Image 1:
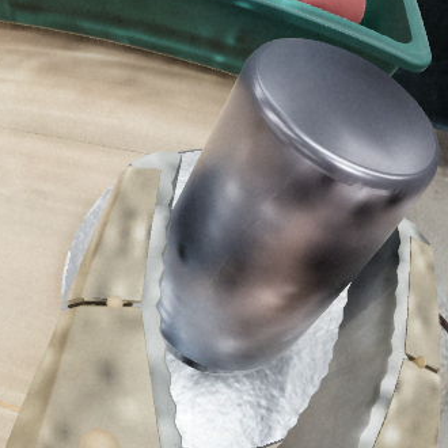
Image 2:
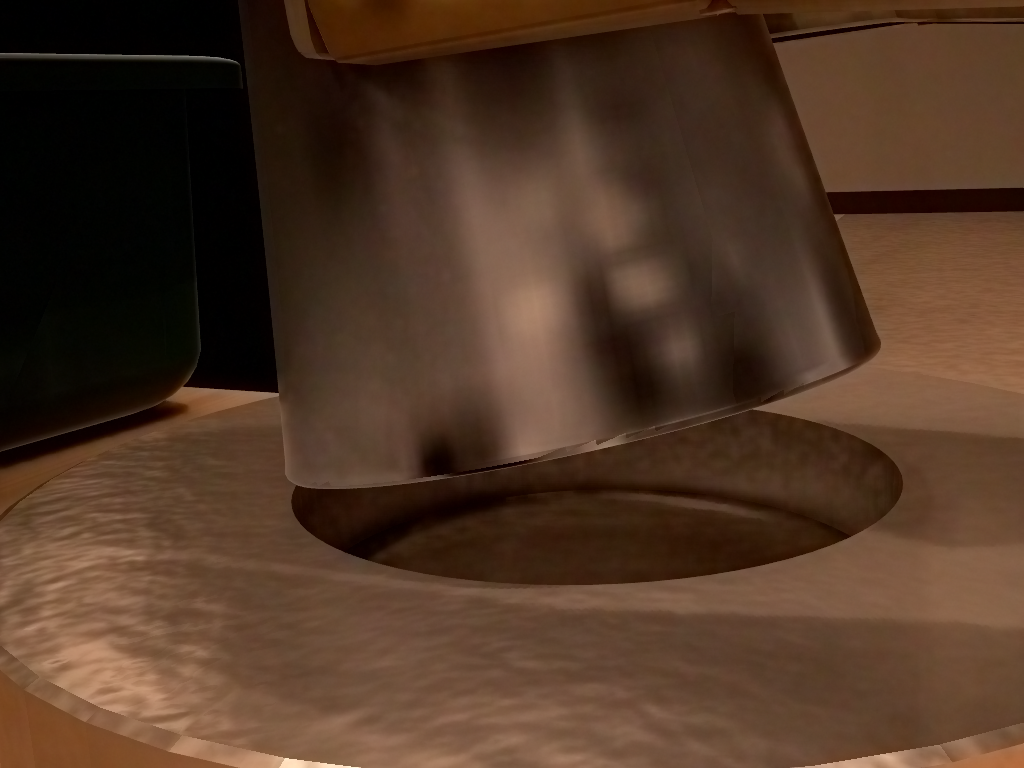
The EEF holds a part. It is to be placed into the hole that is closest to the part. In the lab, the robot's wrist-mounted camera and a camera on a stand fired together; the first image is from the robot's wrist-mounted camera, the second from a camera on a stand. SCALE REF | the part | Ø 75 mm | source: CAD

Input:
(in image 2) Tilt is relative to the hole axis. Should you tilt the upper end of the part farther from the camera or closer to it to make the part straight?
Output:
closer
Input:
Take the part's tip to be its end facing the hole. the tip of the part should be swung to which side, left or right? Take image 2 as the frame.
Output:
left
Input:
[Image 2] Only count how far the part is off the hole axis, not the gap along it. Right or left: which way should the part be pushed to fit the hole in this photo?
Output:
It should be pushed to the right.
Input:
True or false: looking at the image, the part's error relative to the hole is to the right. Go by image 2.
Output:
False
